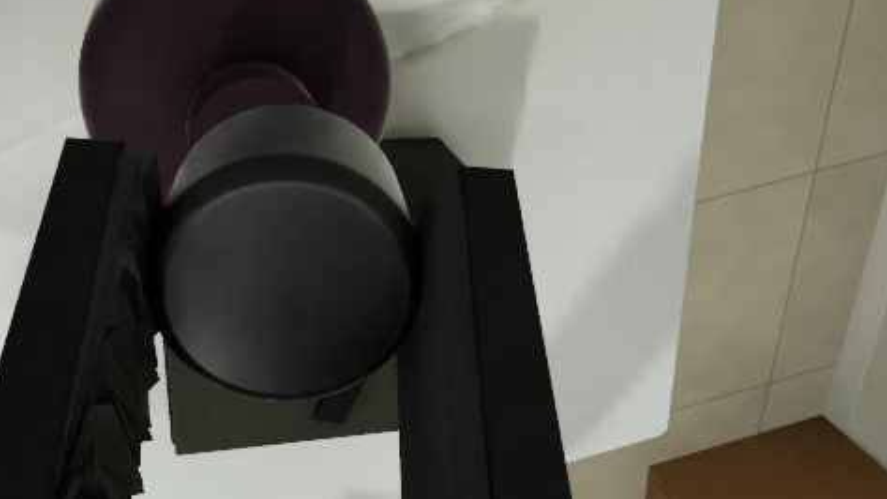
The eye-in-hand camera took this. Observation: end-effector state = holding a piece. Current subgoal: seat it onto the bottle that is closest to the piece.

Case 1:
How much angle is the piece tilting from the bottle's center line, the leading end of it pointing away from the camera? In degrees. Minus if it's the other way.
5.8
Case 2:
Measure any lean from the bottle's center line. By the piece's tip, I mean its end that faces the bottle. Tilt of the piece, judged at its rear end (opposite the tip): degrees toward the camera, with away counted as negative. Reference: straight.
5.8°
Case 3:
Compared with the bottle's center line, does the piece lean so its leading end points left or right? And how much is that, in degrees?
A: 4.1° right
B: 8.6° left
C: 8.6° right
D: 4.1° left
C
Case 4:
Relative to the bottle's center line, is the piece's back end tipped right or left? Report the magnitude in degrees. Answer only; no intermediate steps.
8.6° left
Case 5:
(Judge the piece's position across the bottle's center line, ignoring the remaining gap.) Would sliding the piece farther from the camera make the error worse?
No
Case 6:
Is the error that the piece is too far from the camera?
No
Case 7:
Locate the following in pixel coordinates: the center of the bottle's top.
(259, 145)
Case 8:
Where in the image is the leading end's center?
(287, 216)
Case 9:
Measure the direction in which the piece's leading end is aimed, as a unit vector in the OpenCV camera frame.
[-0.03, -0.45, 0.89]
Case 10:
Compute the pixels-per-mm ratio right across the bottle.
5.3
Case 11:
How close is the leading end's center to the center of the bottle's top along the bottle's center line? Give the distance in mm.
32.7 mm
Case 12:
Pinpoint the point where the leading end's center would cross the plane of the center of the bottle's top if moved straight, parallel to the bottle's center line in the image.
(258, 137)
